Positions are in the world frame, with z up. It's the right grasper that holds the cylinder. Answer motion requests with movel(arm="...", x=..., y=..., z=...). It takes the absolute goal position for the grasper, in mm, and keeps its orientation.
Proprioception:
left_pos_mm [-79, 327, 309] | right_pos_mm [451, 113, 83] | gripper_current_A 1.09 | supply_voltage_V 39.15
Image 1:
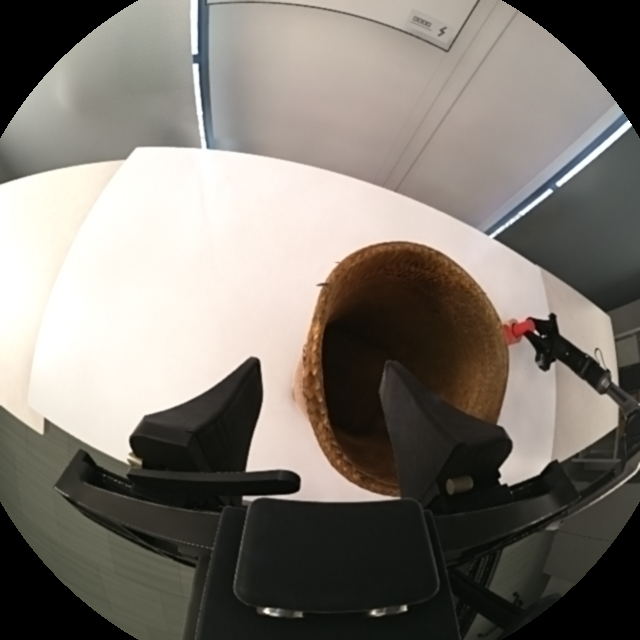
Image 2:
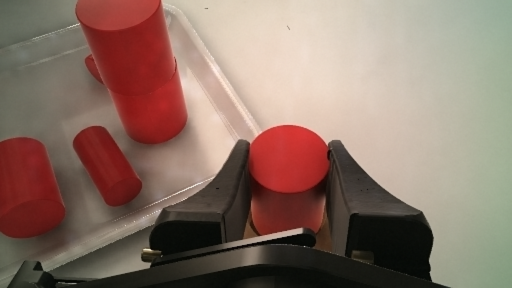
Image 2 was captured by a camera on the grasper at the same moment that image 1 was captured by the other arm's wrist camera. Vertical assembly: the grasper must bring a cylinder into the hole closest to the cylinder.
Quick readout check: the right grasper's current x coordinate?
451

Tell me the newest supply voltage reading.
39.15 V
